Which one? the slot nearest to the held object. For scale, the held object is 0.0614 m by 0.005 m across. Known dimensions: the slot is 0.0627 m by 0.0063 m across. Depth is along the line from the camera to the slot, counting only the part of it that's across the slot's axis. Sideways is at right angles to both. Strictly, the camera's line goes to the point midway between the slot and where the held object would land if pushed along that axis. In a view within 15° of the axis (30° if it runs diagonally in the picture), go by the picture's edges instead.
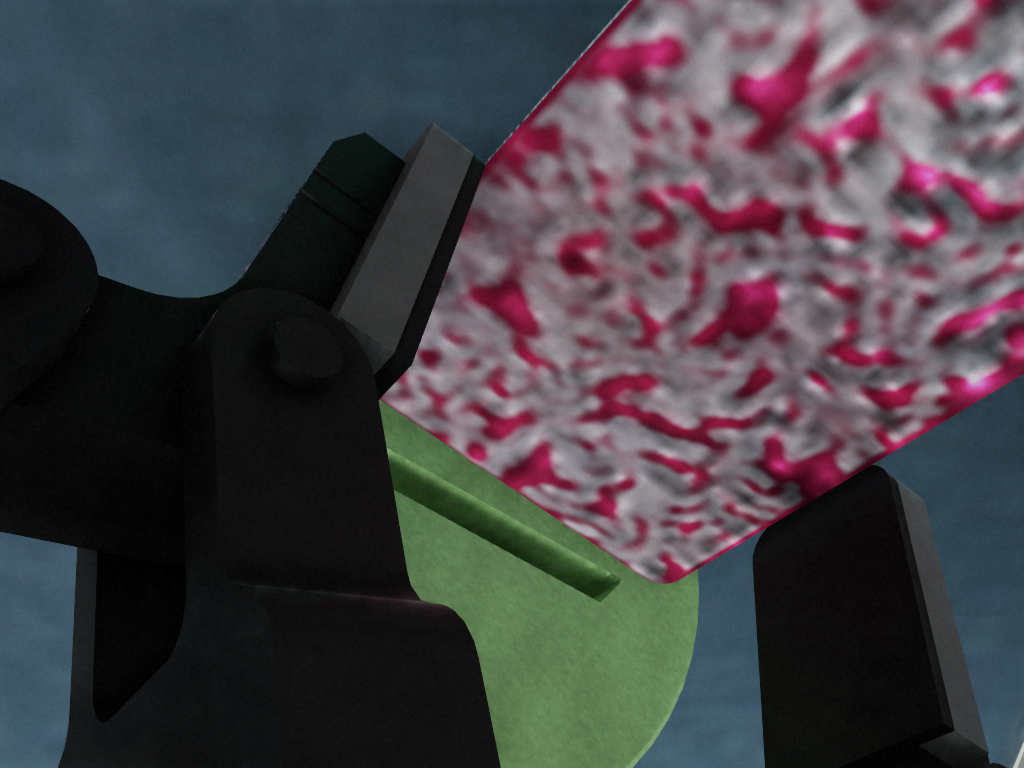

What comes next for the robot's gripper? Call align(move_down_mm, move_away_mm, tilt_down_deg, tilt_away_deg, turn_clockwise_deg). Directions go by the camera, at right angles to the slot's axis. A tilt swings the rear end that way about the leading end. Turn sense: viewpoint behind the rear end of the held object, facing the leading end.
align(-0.3, 12.5, 0, -13, 0)
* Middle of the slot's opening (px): [465, 509]
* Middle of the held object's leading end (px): [506, 479]
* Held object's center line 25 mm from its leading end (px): [632, 377]
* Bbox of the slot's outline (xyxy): [290, 414, 620, 597]
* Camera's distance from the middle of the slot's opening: 16.2 cm
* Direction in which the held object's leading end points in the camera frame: [-0.61, 0.55, 0.57]
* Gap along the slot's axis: 30 mm
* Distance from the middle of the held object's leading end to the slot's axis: 12 mm
